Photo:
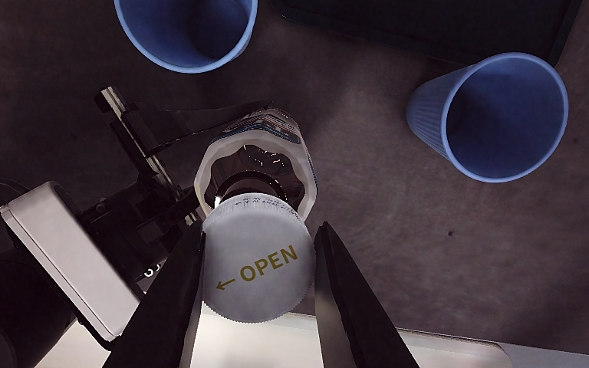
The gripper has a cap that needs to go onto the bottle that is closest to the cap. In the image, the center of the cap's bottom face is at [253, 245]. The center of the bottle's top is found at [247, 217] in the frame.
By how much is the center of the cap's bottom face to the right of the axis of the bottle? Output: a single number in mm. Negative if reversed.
3.9
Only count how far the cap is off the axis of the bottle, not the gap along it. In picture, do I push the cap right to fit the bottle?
No
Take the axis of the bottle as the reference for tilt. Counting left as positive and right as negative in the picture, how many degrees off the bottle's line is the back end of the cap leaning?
-5°
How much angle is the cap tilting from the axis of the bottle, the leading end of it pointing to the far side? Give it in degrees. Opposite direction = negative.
6
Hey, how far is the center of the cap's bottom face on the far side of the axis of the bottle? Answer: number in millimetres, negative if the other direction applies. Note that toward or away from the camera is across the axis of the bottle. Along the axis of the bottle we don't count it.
-7.5
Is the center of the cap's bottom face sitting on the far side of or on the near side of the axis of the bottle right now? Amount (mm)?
Near side, 7.5 mm
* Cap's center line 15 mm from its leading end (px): [255, 268]
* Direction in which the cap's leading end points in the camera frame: [-0.14, -0.19, 0.97]
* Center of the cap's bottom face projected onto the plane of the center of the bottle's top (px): [261, 202]
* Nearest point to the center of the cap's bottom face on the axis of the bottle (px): [234, 266]
